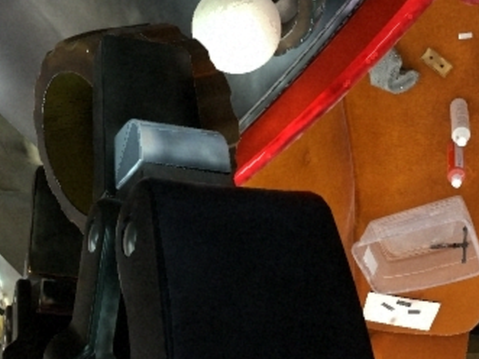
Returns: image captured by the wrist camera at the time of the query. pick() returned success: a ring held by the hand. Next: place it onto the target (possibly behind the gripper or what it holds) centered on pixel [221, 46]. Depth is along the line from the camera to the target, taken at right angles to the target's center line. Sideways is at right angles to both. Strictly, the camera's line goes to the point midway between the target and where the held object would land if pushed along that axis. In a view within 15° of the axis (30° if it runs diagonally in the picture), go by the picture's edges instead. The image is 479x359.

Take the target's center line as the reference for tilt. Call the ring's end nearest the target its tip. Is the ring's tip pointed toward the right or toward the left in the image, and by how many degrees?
Toward the right, 26°
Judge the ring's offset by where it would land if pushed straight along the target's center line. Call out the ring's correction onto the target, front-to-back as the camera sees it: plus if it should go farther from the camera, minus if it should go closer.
-4.9 mm
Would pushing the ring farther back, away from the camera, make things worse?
Yes
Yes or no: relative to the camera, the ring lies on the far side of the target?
Yes
